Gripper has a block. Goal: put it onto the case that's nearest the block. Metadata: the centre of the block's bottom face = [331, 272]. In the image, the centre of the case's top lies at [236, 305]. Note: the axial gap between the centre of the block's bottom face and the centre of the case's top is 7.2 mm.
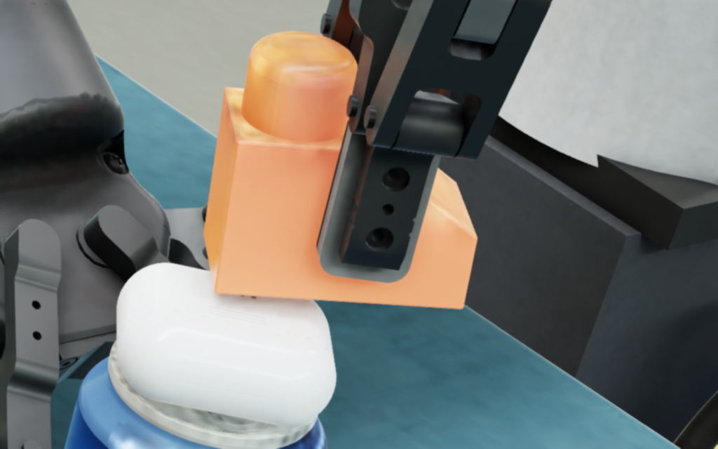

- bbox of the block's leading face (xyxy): [202, 234, 463, 310]
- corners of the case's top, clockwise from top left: [152, 254], [314, 289], [324, 358], [154, 322]
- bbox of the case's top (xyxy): [152, 254, 324, 358]
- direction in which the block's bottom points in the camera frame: [-0.16, 0.88, 0.46]
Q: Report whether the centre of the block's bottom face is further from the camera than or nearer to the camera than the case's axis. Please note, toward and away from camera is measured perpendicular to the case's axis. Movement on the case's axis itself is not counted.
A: further
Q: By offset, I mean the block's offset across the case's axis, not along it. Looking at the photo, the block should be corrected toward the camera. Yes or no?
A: Yes
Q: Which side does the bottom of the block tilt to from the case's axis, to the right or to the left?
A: right
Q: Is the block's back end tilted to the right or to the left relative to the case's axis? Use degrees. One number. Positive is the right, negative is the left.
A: -7
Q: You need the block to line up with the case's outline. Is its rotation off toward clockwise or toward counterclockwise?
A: It's off toward counterclockwise.
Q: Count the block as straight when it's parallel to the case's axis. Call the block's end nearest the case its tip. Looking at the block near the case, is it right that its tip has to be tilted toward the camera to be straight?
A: Yes
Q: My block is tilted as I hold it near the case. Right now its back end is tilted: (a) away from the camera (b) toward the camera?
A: b
